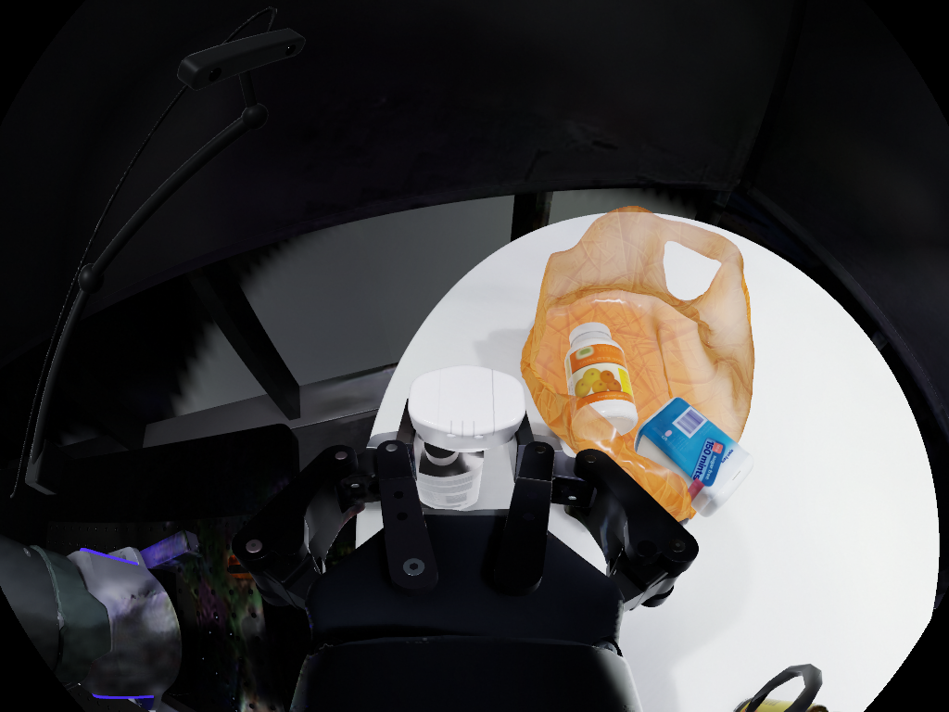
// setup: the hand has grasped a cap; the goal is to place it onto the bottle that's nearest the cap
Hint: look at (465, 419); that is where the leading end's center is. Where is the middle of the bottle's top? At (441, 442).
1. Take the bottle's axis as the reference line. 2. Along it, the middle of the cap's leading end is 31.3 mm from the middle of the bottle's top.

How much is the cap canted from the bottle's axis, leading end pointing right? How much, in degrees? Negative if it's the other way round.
-1

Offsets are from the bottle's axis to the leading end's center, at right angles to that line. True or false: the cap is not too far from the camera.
True

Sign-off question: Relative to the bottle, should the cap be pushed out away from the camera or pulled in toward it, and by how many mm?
Out away from the camera, 2.5 mm
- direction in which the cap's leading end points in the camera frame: [-0.05, 0.56, 0.83]
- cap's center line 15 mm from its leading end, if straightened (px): (466, 403)
